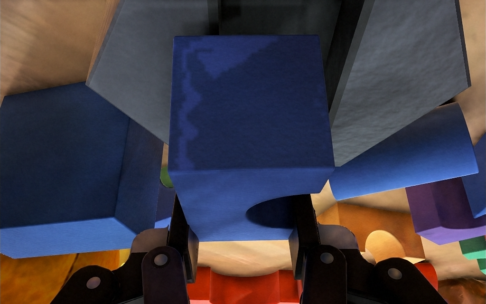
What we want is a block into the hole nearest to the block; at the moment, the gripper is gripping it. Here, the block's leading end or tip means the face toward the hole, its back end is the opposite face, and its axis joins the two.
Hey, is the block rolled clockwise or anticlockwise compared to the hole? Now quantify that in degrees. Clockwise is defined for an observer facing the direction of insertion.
Clockwise, 1 degree

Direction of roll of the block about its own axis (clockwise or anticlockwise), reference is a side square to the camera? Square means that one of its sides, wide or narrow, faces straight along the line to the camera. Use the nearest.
Clockwise

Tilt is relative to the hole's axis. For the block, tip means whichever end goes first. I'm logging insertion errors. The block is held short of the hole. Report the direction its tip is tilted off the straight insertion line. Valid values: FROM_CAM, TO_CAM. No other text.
TO_CAM

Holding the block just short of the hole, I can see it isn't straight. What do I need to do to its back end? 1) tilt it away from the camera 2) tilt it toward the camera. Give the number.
2

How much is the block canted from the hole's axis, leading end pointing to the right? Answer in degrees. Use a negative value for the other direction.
-1

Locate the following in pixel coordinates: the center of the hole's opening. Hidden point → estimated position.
[279, 86]

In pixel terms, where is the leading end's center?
[242, 106]

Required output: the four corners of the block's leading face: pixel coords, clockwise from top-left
[172, 33], [319, 32], [285, 150], [195, 151]

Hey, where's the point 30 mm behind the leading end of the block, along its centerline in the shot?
[245, 191]

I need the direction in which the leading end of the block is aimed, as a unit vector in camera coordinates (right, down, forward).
[-0.03, -0.92, 0.40]

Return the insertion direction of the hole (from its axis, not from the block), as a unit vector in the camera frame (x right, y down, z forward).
[0.00, -0.86, 0.51]

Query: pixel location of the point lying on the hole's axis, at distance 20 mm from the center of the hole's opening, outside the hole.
[282, 136]

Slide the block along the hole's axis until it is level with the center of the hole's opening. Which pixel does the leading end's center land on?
[242, 91]

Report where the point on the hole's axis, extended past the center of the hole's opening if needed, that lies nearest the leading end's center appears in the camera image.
[280, 101]
